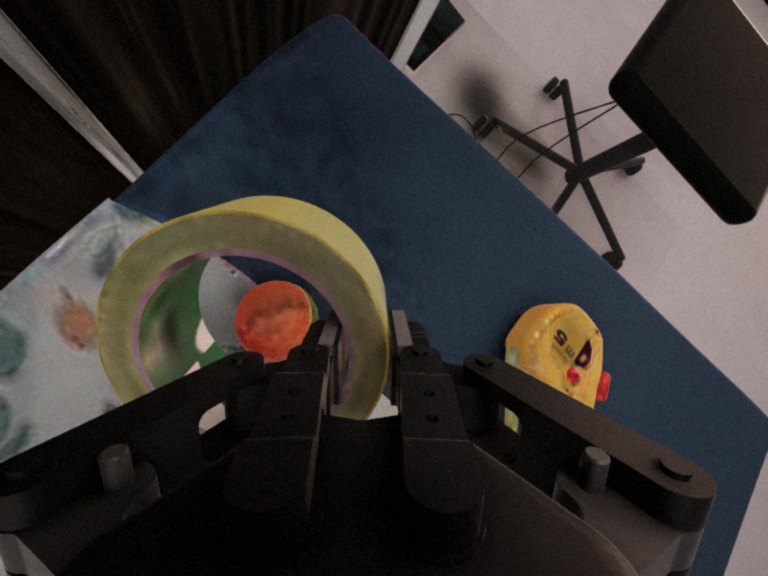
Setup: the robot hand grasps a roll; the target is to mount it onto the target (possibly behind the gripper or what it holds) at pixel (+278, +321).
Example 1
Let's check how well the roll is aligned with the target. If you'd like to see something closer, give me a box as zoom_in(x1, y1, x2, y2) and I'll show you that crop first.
zoom_in(90, 170, 420, 500)
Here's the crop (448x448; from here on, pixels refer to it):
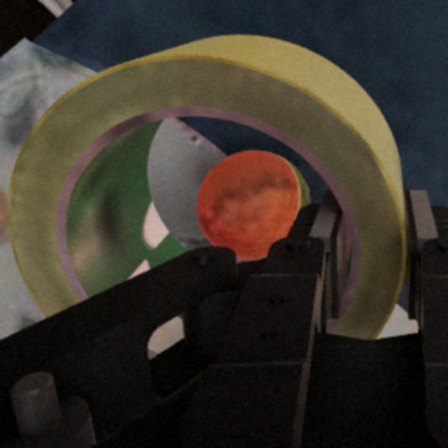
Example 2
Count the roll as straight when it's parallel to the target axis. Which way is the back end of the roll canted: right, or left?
It's canted left.
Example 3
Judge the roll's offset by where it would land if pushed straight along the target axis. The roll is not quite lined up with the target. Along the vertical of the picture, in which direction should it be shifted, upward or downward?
Downward
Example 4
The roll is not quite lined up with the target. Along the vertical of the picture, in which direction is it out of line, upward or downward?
Upward
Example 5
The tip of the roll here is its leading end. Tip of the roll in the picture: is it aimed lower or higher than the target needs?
higher
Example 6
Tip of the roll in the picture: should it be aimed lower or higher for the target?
lower
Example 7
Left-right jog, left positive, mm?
-1 mm
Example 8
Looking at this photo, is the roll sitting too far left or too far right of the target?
It's sitting too far left.
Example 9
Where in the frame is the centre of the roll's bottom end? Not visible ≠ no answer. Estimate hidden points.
(255, 185)
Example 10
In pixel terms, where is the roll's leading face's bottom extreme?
(266, 310)
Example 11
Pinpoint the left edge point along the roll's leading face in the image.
(103, 169)
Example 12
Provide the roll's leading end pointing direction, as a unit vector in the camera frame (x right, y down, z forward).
[-0.02, -0.33, 0.94]
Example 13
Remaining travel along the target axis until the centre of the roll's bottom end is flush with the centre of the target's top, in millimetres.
Hard to tell from nearly end-on: probably 12 to 35 mm. A look from the side would help.
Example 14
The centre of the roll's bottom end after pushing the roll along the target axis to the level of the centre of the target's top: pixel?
(253, 187)
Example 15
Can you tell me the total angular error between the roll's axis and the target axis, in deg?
28 degrees
